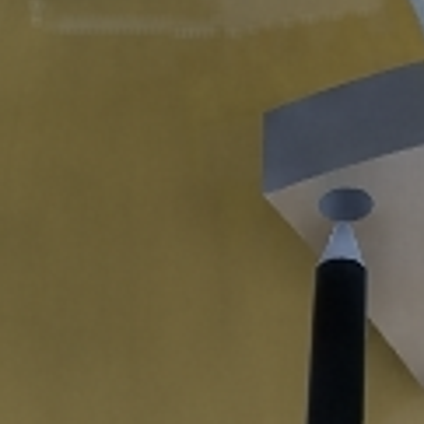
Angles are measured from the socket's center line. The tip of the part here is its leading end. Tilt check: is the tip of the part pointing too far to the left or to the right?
right

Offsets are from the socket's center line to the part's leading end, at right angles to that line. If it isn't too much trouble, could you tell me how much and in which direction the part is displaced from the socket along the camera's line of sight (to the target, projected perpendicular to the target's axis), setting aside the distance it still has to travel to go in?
3 mm away from the camera

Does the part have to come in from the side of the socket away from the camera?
Yes

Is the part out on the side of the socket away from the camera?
Yes
